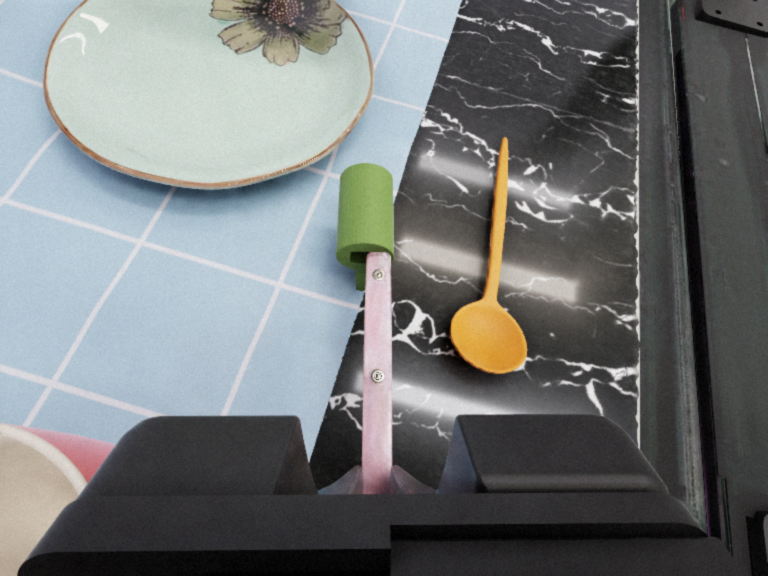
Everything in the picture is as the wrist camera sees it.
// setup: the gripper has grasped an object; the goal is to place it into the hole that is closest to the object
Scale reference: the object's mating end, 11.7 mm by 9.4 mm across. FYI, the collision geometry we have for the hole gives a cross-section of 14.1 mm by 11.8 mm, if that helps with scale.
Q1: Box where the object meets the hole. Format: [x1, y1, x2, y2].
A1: [320, 240, 430, 350]
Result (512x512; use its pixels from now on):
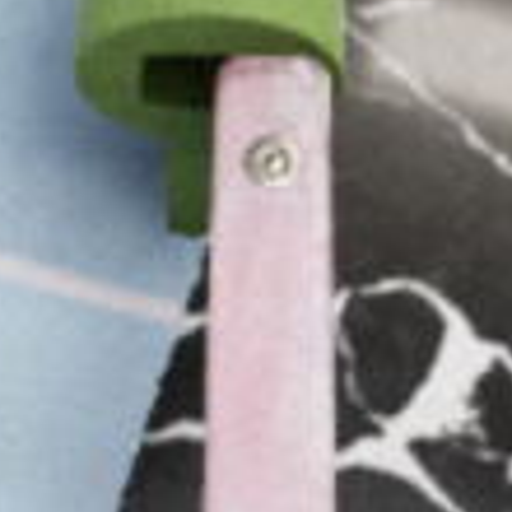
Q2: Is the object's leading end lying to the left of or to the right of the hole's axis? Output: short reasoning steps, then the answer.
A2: Leading end at (271, 72), hole at (209, 82)
Gap along the axis ≈ 0.6 mm
Pushed straight in, it lands at (271, 66)
Its miss has a component of 62.0 px right
Scale that way ≈ 9.77 px/mm
Offset = 62.0 / 9.77 = 6.3 mm
So: Right
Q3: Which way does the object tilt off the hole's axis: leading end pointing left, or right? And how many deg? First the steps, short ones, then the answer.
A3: Leading end at (271, 72)
30 mm back along its center line: (270, 349)
If it were straight, that would be at (270, 350)
The difference has a component of 0.5 px left
At about 10.52 px/mm, that's 0.5 / 10.52 = 0.0 mm
Its tail end leans asin(0.0 / 30) = 0° that way
So: 0 degrees
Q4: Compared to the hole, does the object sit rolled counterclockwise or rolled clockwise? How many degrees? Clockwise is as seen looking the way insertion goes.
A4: 3 degrees counterclockwise
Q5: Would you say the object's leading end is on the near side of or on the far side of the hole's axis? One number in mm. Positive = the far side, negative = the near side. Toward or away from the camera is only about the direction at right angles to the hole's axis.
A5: -3.6
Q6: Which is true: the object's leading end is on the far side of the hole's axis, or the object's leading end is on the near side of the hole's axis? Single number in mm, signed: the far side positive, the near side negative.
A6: -3.6
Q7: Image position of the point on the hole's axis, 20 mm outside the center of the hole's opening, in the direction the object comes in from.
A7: (206, 260)
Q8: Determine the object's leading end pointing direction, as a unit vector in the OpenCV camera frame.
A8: [0.00, -0.91, 0.41]
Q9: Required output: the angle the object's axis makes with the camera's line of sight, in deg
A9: 61
